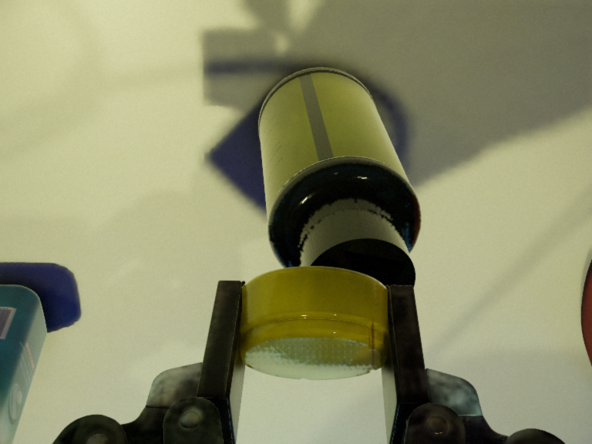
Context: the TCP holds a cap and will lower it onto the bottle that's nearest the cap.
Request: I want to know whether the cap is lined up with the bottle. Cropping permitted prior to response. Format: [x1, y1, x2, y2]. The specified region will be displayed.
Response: [180, 84, 540, 444]
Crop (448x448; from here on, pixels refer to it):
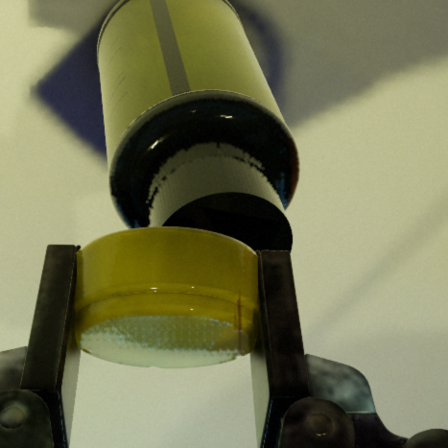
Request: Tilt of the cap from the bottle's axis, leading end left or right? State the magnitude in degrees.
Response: Right, 11 deg
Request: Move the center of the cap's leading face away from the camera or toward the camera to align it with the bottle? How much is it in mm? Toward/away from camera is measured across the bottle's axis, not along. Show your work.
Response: Leading end at (166, 266), bottle at (222, 248)
Gap along the axis ≈ 10.4 mm
Pushed straight on, it lands at (161, 235)
Its miss has a component of 25.6 px toward the camera
Scale that way ≈ 3.35 px/mm
Offset = 25.6 / 3.35 = 7.6 mm
Answer: Away, 7.6 mm
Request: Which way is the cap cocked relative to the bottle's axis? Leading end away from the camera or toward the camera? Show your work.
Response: If it were straight, the cap would be seen about 42° from end-on
It's seen about 67° from end-on
Its rear end leans 67 - 42 = 25° away from the camera, so its leading end points toward the camera
Answer: Toward
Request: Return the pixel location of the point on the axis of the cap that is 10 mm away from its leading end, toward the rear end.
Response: (166, 310)
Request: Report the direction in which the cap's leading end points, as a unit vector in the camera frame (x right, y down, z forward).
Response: [0.02, -0.87, 0.49]
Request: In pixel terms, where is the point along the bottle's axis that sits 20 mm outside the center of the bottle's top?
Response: (238, 310)
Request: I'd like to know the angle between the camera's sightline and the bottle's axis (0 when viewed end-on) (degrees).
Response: 41 deg
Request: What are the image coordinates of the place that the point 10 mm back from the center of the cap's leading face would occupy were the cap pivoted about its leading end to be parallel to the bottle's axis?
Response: (171, 298)
